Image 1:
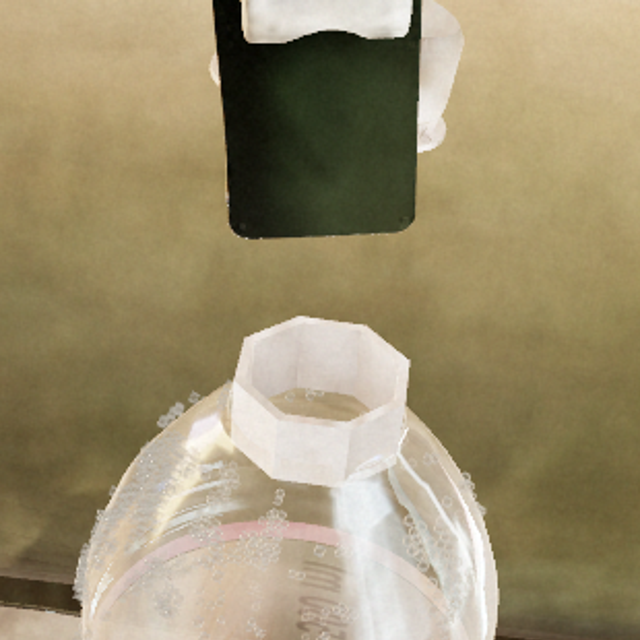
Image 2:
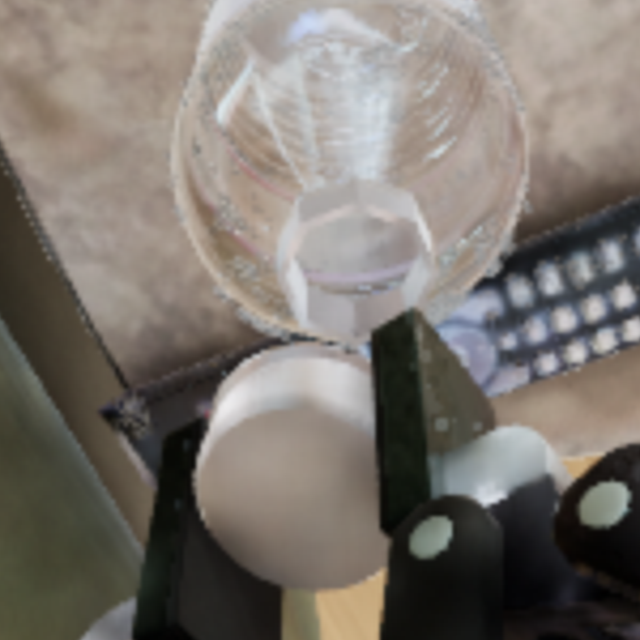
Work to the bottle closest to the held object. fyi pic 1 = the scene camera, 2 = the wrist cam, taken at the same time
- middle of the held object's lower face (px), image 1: (328, 102)
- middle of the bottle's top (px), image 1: (324, 370)
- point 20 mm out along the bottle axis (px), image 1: (337, 249)
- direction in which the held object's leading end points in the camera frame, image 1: [-0.31, 0.83, 0.47]
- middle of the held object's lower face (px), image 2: (319, 445)
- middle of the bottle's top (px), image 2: (357, 275)
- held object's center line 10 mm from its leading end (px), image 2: (303, 485)
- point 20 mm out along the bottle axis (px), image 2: (363, 341)
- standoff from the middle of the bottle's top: 36.0 mm
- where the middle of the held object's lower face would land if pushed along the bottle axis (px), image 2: (316, 312)
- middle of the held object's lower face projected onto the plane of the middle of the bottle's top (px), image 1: (306, 330)

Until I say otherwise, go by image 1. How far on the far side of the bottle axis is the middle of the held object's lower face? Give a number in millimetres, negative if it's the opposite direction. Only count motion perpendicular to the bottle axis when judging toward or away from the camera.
8.6

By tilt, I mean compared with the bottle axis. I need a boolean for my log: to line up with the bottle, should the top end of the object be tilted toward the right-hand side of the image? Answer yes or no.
no

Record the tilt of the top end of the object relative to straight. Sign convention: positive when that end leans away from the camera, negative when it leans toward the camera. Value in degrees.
10°

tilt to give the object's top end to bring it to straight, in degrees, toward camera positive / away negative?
+10°

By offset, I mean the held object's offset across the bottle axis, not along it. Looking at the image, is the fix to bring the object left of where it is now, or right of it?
The fix is to bring it right.

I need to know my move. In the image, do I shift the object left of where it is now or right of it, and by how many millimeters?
Right of it, 3.0 mm
